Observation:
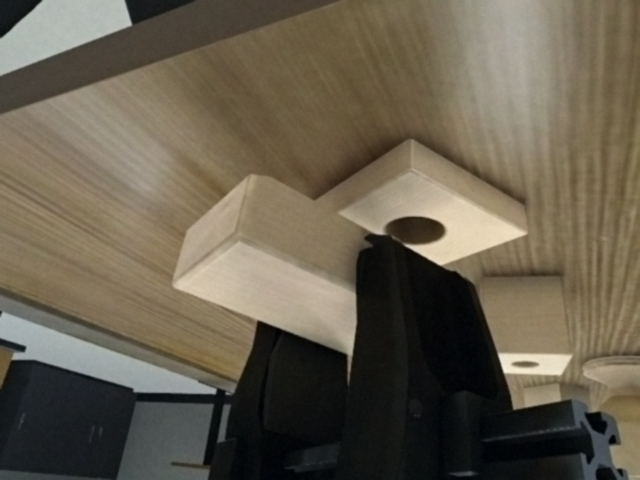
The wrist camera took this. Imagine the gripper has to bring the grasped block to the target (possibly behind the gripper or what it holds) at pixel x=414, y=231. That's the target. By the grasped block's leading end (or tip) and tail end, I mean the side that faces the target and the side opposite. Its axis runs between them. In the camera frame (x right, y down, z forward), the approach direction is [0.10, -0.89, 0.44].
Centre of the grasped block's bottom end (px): (329, 253)
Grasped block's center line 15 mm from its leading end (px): (323, 311)
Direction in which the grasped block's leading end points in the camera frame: [0.10, -0.84, 0.54]
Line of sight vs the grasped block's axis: 59.0°
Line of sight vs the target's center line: 62.1°
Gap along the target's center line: 19.0 mm
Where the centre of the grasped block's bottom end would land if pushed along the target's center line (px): (336, 186)
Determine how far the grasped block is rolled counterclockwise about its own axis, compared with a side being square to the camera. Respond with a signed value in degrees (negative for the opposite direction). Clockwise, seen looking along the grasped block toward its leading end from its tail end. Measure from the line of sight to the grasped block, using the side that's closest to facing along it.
-34.2
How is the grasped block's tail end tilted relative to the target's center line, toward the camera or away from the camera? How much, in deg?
Toward, 6.2°
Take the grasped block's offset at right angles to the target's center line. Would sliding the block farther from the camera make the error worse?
No
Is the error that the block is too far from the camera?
No
